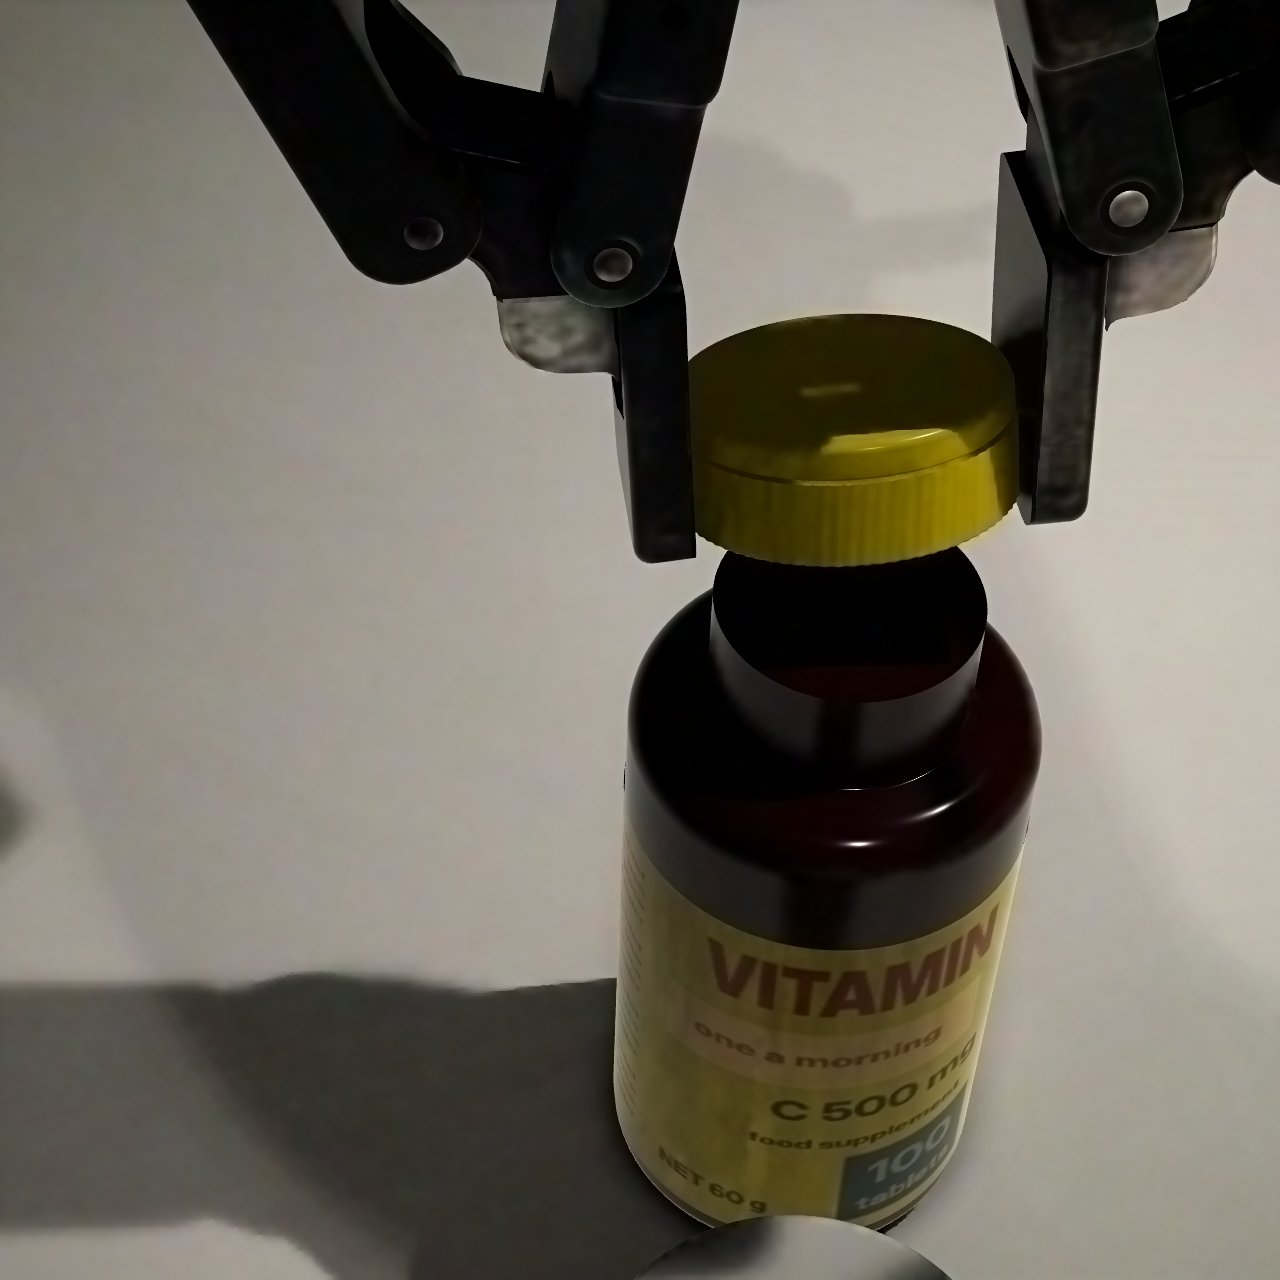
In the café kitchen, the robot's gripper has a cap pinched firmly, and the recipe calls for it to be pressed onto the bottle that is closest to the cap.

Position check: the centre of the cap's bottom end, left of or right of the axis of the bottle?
Left
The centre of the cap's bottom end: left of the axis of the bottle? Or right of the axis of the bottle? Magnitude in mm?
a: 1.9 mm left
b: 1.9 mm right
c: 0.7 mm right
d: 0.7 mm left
a
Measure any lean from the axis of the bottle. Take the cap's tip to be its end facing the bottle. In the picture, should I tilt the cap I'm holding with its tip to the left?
Yes
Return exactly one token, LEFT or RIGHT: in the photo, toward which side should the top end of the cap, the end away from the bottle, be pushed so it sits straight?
RIGHT
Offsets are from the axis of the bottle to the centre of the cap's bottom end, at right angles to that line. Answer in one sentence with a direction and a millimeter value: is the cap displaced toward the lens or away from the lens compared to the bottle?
It is displaced 8.9 mm away from the lens.
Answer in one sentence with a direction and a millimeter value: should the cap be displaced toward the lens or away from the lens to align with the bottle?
It should be displaced 8.9 mm toward the lens.
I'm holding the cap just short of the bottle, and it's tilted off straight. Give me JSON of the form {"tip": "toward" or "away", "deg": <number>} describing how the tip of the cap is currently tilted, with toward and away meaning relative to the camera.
{"tip": "toward", "deg": 18.1}
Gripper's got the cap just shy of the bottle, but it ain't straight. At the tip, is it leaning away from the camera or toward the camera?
Toward
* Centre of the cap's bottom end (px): [846, 489]
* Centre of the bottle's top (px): [850, 599]
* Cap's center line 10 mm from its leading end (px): [843, 410]
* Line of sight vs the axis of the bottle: 43.8°
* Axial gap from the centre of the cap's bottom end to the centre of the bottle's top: 8.9 mm
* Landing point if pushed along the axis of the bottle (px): [840, 543]
